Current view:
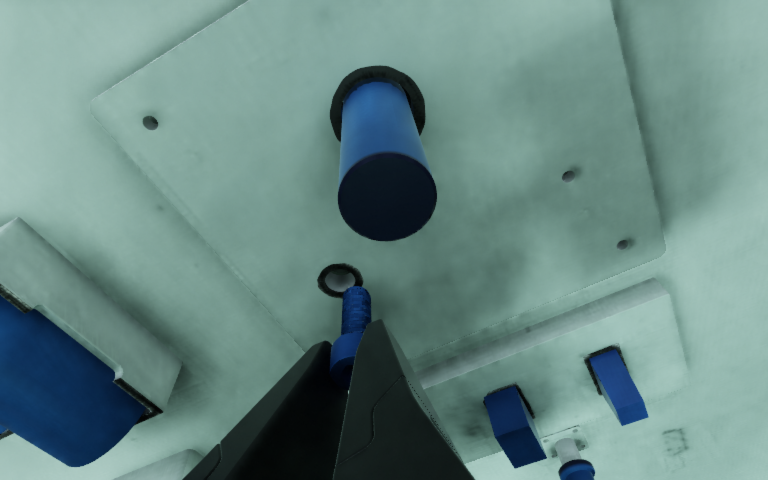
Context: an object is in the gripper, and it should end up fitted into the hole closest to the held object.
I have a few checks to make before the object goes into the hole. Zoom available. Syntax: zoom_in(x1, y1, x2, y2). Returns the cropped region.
zoom_in(310, 250, 430, 370)
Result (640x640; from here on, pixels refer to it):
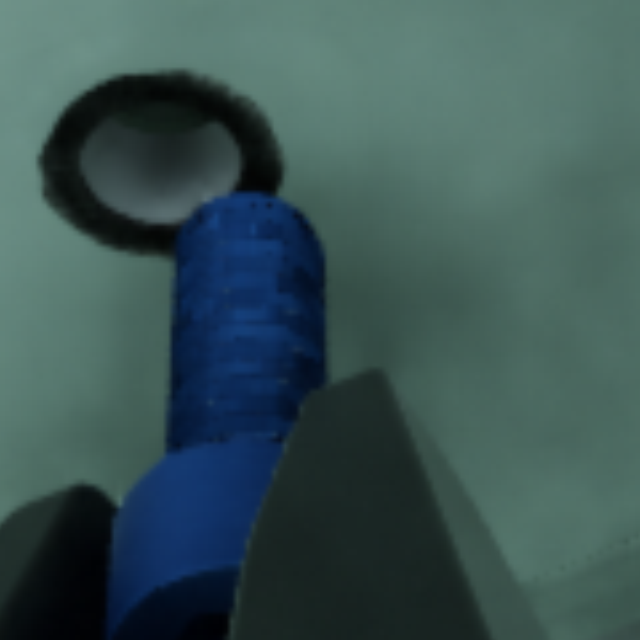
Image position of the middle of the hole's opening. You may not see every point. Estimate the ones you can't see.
[161, 168]
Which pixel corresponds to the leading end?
[249, 250]
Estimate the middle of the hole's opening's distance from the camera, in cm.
13.7 cm
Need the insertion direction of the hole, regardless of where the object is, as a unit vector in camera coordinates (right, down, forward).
[-0.06, -0.54, 0.84]
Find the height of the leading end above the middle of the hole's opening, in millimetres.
4.6
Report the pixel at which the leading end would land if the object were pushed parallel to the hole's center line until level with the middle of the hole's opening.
[249, 195]
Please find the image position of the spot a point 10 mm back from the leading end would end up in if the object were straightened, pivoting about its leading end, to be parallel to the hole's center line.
[251, 380]
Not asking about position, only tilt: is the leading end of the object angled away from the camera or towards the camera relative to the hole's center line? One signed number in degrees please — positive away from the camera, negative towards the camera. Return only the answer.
0
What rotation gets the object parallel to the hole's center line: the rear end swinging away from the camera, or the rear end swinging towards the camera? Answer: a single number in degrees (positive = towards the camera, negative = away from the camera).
0
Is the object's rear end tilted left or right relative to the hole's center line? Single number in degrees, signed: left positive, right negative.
1
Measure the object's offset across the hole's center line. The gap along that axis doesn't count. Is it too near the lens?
No
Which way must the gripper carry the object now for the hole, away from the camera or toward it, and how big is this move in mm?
Toward the camera, 1.9 mm.
